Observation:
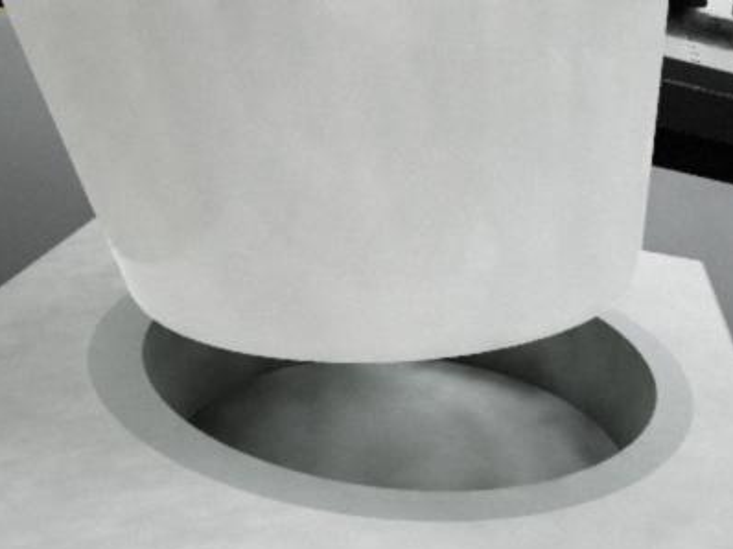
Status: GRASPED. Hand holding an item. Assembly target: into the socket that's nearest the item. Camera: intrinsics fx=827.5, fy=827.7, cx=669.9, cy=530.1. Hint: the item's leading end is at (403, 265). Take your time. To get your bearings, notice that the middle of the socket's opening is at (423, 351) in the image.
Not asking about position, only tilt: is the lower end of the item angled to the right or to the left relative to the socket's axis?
Right
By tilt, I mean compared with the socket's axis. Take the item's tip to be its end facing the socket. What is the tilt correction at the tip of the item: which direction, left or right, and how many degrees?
Left, 9.1°
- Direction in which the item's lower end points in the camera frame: [-0.05, 0.81, 0.59]
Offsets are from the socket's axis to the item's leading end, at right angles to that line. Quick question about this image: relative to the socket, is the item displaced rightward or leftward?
It's displaced leftward.
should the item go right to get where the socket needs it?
yes
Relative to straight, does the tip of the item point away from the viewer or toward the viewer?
toward
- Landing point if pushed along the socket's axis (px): (401, 342)
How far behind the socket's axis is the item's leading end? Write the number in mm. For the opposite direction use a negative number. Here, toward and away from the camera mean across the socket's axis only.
+2
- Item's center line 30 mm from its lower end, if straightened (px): (409, 31)
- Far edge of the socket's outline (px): (424, 260)
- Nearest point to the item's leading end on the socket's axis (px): (426, 275)
